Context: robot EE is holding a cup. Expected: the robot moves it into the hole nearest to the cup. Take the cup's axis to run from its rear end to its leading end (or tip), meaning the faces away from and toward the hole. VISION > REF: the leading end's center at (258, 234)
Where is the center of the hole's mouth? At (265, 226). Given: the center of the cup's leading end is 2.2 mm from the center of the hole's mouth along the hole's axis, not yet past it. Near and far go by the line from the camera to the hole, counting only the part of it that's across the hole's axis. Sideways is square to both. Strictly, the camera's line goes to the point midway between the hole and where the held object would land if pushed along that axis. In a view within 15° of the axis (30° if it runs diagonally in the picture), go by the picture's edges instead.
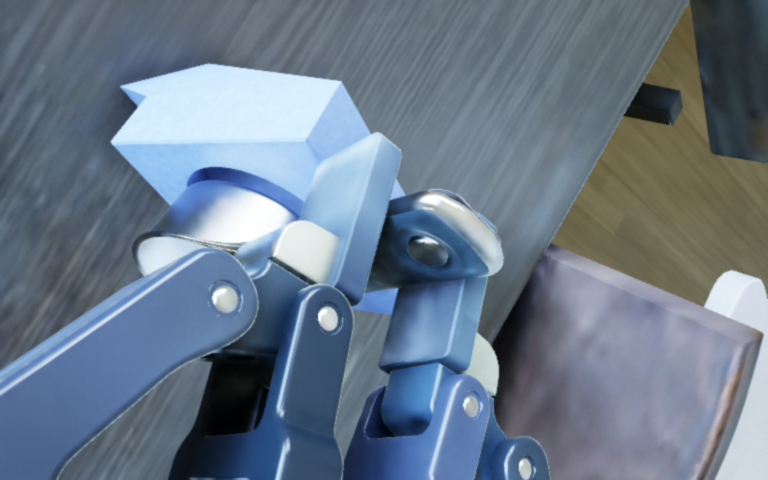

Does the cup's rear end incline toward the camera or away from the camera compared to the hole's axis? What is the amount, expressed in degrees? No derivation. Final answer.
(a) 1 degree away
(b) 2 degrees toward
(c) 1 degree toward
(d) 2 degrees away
b
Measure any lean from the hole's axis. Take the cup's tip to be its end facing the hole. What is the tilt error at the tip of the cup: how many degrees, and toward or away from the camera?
2° away from the camera
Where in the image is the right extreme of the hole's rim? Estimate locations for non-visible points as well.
(340, 270)
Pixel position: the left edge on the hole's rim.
(187, 181)
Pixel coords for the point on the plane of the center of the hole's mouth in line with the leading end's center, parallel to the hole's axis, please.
(261, 228)
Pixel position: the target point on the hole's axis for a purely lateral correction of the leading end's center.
(262, 231)
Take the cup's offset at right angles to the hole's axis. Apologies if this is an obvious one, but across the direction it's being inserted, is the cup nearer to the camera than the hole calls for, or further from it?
further
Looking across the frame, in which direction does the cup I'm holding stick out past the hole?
To the left.
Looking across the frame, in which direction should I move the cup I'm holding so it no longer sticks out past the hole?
To the right.
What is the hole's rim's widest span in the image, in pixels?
177
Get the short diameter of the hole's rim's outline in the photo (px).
76
